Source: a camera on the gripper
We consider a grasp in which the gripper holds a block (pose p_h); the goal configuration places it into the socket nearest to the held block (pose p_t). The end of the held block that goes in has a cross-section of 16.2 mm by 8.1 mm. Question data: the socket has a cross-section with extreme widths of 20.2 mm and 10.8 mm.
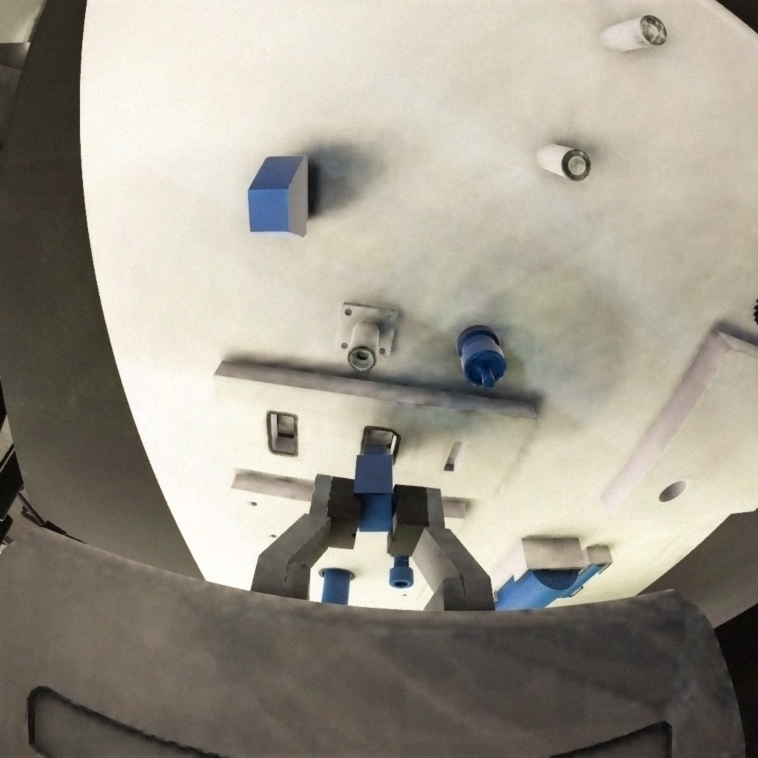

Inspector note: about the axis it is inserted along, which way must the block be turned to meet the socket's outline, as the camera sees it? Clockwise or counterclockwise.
clockwise
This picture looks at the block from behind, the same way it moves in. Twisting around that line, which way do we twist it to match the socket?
Clockwise.
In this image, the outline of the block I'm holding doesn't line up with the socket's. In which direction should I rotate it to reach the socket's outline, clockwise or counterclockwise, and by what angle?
Clockwise, 11°.
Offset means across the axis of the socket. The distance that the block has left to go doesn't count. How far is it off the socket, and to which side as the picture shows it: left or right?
0.6 mm to the left
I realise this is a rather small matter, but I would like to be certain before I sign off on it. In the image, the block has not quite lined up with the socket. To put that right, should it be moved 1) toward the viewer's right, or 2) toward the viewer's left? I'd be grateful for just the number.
1
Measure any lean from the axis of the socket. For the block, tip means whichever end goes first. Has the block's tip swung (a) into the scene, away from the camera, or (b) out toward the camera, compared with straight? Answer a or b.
a
